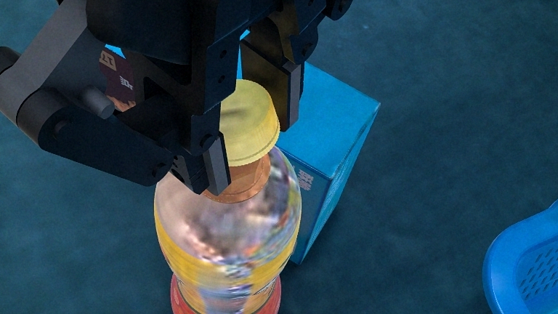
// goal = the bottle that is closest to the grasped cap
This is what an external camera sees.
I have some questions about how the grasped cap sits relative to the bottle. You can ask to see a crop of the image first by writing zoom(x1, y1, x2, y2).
zoom(160, 100, 300, 240)
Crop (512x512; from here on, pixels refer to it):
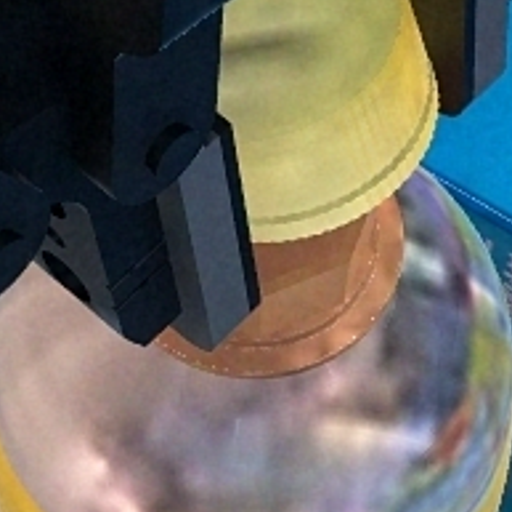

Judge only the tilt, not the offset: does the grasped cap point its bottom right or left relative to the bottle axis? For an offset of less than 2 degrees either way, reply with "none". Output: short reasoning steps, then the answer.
Bottom at [288, 122]
10 mm back along its center line: [266, 54]
If it were straight, that would be at [293, 72]
The difference has a component of 28.4 px left
At about 10.45 px/mm, that's 28.4 / 10.45 = 2.7 mm
Its rear end leans asin(2.7 / 10) = 16° that way, so its bottom points right
Answer: Right

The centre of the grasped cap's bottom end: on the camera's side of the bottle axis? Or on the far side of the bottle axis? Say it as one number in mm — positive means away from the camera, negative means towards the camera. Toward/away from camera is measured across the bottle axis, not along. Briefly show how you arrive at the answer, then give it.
Bottom at [288, 122], bottle at [257, 184]
Gap along the axis ≈ 7.8 mm
Pushed straight on, it lands at [285, 159]
Its miss has a component of 26.7 px away from the camera
Scale that way ≈ 8.77 px/mm
Offset = 26.7 / 8.77 = 3.0 mm
Answer: 3.0

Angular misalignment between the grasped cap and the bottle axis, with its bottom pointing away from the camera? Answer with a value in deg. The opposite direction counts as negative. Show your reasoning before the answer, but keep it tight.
Bottom at [288, 122]
10 mm back along its center line: [266, 54]
If it were straight, that would be at [293, 72]
The difference has a component of 18.6 px away from the camera
At about 9.1 px/mm, that's 18.6 / 9.1 = 2.0 mm
Its rear end leans asin(2.0 / 10) = 12° that way, so its bottom points towards the camera
Answer: -12
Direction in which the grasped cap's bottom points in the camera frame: [0.17, 0.62, 0.76]
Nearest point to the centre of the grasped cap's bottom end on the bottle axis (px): [260, 147]
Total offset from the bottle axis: 4.0 mm
